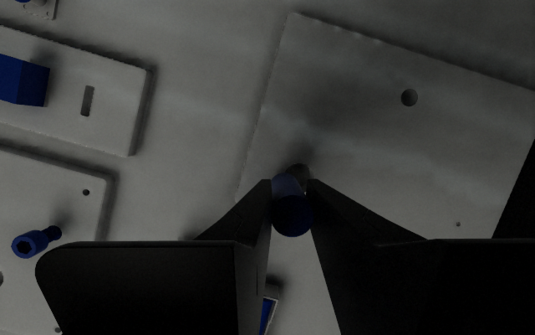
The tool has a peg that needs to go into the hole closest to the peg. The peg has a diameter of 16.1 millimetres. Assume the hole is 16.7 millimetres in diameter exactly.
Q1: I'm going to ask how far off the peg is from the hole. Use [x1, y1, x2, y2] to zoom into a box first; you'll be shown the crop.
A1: [240, 130, 360, 250]
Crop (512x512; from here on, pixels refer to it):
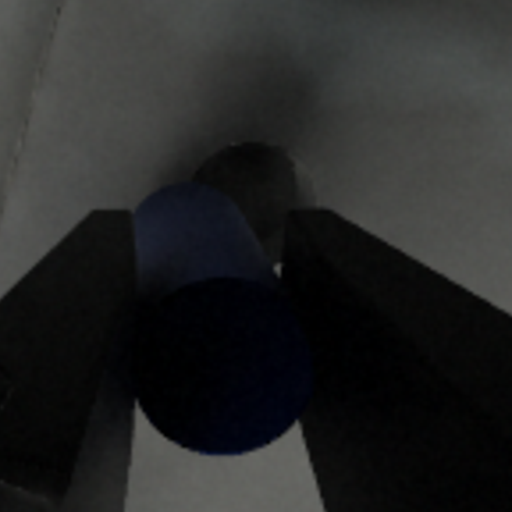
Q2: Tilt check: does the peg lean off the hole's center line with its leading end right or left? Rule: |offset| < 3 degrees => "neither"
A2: neither
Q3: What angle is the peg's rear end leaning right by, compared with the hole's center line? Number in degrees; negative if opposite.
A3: -1
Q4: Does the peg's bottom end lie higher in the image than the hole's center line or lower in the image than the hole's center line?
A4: lower
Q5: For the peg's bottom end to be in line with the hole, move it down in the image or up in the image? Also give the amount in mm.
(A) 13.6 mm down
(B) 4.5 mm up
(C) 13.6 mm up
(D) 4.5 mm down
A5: B
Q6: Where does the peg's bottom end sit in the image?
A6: (186, 242)
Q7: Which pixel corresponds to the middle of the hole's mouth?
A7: (251, 206)
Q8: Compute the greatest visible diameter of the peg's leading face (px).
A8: 124 px
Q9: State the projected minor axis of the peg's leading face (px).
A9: 120 px
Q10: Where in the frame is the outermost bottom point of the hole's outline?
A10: (250, 269)
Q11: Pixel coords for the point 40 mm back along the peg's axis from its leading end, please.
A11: (214, 337)
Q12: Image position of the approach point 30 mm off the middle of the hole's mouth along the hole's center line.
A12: (292, 259)
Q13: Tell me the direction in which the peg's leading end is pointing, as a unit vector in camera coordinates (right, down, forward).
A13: [0.00, -0.15, 0.99]
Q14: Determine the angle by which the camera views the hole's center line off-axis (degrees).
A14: 13 degrees
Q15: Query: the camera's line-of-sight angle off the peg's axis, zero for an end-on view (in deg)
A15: 13 degrees
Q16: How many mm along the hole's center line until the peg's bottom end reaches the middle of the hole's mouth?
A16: Unclear when looking along the axis: probably 0 to 11 mm. A look from the side would settle it.
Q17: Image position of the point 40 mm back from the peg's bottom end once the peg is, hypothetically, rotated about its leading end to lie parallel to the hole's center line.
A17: (221, 334)
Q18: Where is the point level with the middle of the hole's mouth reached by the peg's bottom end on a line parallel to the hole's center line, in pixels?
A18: (186, 240)
